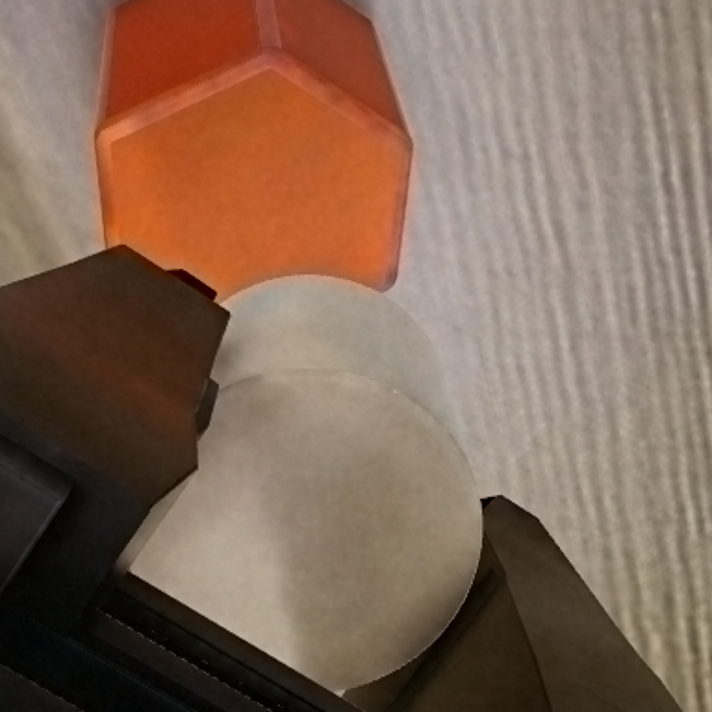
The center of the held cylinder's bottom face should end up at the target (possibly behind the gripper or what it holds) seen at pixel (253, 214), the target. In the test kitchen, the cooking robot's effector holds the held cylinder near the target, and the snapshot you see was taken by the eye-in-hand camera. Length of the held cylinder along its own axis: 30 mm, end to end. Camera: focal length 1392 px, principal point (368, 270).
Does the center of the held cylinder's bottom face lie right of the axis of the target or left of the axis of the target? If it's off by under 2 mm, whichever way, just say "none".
Right

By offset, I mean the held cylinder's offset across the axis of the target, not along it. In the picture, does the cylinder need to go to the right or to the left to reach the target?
It needs to go to the left.

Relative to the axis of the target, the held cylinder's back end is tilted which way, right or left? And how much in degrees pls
Left, 2.6°

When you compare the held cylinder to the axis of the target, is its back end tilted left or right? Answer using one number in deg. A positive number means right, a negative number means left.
-2.6

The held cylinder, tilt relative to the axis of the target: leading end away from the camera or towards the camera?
Away

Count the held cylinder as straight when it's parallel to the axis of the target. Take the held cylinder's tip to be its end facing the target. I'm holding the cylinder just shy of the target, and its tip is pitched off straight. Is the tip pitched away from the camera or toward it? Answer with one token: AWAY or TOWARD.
AWAY

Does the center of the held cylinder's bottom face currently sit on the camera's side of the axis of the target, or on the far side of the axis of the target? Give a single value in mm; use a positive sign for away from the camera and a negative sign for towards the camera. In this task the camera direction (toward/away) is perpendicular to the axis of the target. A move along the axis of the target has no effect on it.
3

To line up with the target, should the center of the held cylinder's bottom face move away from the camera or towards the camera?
Towards

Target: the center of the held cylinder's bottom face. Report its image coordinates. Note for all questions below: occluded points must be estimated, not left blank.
(308, 411)

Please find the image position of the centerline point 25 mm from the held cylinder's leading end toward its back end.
(310, 512)

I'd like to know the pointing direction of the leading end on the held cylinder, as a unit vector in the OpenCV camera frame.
[-0.05, -0.24, 0.97]

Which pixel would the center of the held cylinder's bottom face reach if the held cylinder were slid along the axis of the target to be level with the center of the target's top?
(284, 232)
